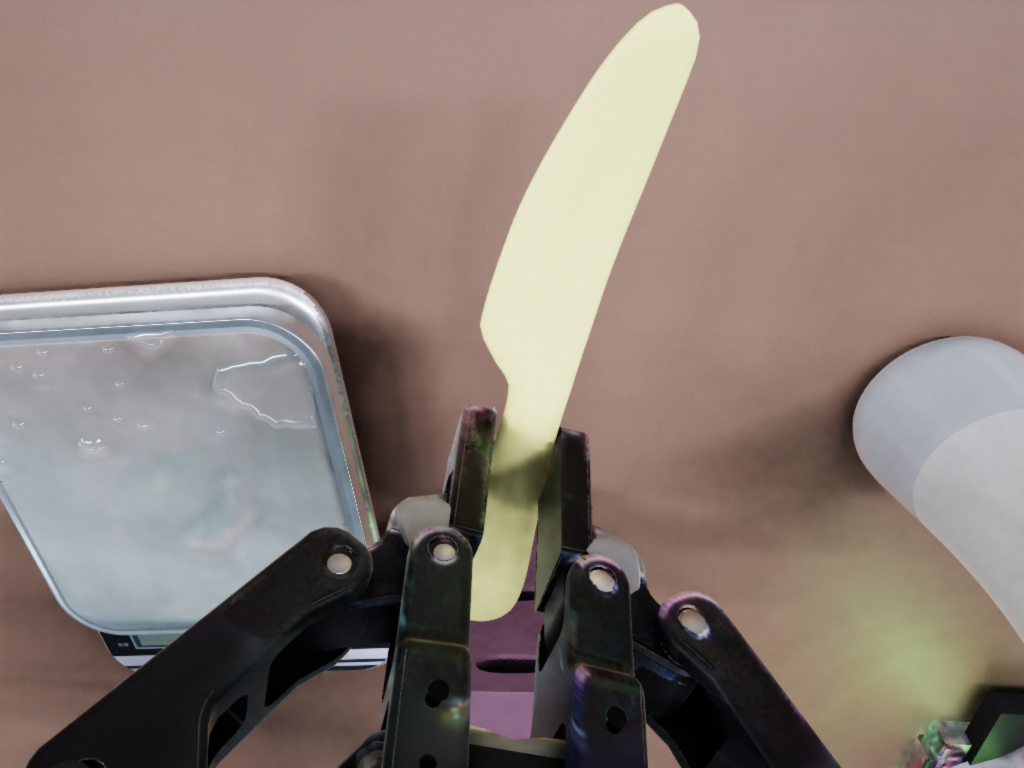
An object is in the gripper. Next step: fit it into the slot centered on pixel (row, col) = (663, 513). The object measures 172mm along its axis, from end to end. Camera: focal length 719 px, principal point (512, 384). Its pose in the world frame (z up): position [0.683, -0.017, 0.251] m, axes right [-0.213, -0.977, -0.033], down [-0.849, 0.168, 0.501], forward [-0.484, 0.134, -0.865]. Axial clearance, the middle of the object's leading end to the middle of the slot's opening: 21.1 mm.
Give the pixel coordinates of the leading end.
(472, 617)
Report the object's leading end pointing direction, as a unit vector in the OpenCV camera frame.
[-0.21, 0.75, 0.63]
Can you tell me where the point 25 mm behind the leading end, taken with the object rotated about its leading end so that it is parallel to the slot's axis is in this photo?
(469, 555)
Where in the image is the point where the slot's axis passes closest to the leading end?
(513, 616)
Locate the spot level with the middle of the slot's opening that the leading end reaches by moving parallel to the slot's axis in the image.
(474, 663)
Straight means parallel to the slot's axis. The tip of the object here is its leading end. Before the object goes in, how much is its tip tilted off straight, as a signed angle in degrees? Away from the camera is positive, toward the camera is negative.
+10°
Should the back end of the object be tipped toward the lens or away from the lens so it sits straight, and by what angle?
Away from the lens, 10°
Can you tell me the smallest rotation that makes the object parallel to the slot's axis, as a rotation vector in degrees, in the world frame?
[2, 9, 12]
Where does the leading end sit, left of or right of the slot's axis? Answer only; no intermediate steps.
left
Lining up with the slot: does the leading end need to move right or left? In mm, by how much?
12.5 mm right
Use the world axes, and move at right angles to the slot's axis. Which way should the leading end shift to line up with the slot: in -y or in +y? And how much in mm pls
12.2 mm -y
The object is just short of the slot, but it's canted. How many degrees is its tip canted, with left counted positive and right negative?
+12°
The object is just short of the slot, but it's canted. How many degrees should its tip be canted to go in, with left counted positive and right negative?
-12°
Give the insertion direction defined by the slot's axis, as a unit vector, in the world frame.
[-0.98, 0.21, 0.00]
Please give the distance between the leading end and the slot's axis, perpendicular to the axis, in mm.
12.5
